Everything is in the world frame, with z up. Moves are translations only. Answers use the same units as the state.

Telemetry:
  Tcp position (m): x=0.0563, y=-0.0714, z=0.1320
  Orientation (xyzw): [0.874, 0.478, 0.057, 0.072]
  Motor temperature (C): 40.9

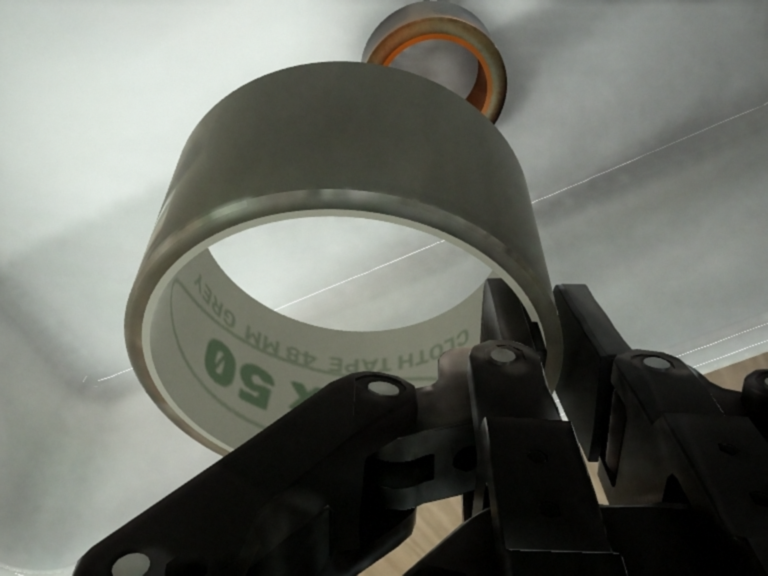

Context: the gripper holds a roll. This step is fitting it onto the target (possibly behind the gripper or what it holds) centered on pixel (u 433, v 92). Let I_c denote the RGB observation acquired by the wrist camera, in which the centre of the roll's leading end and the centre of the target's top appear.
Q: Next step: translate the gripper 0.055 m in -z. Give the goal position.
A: x=0.0563, y=-0.0714, z=0.0770

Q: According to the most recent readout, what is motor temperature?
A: 40.9 C
